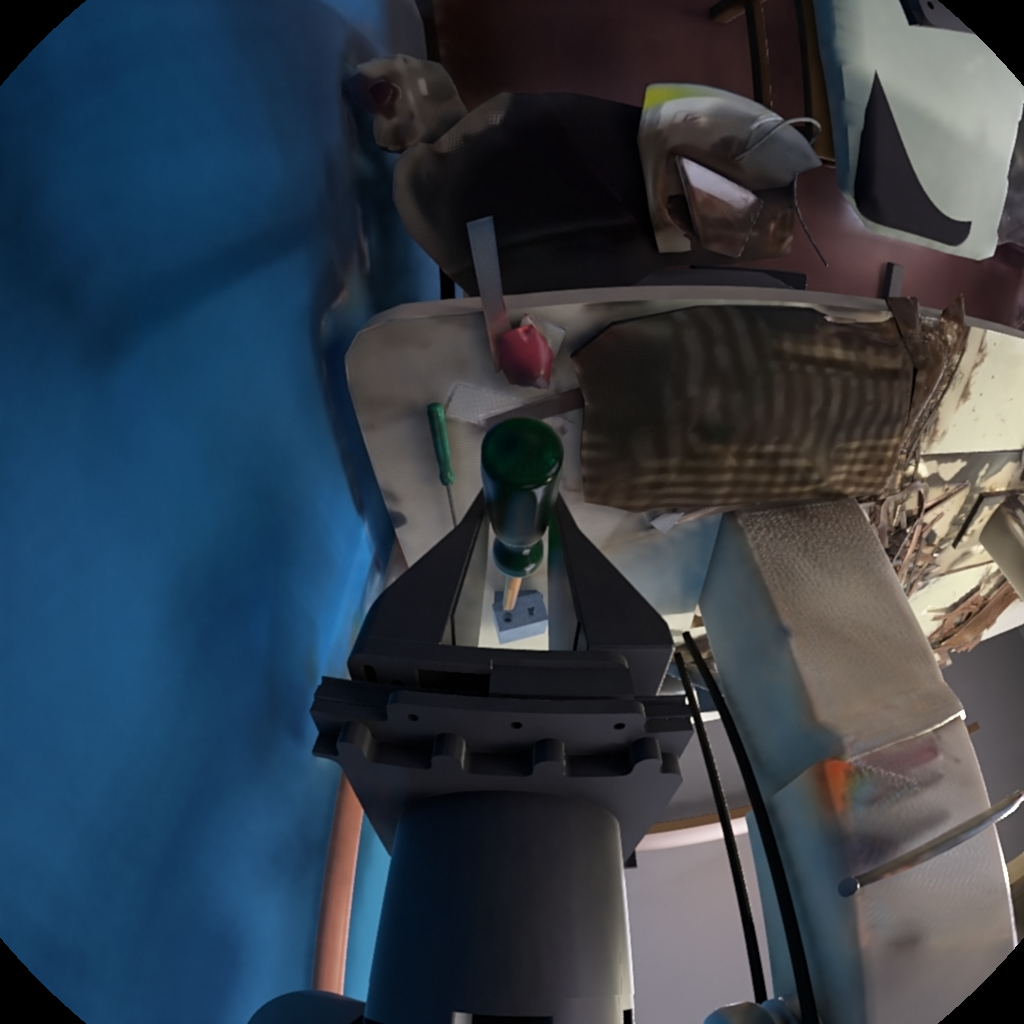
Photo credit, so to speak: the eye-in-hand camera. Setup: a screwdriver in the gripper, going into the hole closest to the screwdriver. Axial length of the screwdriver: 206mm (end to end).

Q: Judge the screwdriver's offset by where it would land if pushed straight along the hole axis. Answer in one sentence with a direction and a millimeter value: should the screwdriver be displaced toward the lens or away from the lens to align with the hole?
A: It should be displaced 5.5 mm toward the lens.
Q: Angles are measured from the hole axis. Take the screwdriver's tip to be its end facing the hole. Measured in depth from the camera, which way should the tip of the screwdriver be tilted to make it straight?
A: Toward the camera
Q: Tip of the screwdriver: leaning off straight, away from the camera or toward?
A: Away
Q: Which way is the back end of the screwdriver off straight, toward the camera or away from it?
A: Toward the camera, by 5.0°.
